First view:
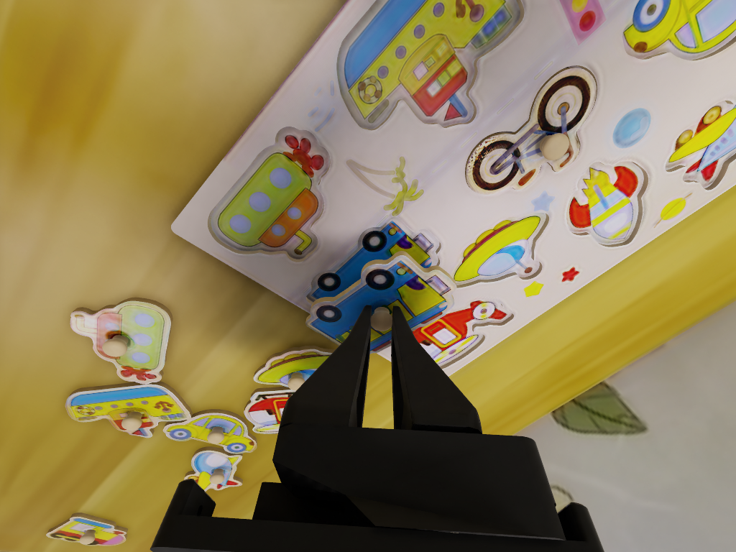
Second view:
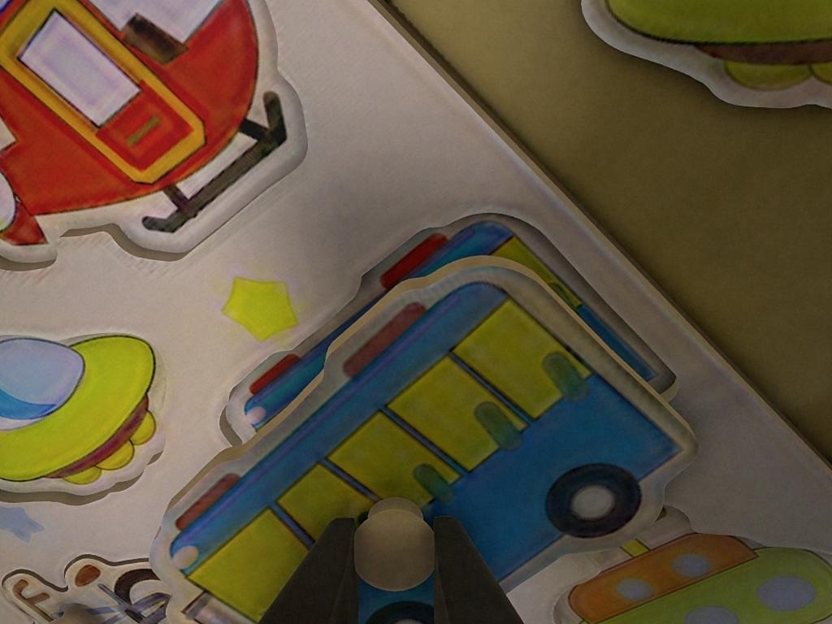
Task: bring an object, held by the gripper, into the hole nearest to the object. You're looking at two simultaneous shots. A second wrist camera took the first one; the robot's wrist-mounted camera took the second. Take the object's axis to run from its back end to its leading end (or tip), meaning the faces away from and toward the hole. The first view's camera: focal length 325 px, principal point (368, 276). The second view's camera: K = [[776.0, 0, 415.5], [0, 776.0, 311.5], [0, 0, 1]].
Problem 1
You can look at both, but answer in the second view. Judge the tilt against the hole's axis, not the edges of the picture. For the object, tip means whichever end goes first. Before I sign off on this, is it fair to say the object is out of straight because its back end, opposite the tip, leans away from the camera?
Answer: No
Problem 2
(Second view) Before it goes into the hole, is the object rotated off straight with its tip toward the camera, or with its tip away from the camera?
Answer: It's rotated with its tip away from the camera.
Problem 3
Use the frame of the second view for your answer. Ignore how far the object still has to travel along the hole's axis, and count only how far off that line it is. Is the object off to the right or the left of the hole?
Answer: It's off to the right.
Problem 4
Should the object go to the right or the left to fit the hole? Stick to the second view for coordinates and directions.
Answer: It should go to the left.
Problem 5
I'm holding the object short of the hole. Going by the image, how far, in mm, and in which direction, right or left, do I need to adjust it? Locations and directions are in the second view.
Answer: 0.7 mm, left
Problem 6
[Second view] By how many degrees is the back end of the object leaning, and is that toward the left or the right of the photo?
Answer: 8°, toward the right.
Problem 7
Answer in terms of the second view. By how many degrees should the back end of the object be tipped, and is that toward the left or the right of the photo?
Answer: 8°, toward the left.
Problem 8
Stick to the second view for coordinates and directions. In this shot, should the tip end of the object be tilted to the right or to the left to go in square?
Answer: It should be tilted to the right.
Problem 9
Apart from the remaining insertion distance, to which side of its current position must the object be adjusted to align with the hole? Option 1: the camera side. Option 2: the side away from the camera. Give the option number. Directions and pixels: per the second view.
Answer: 2
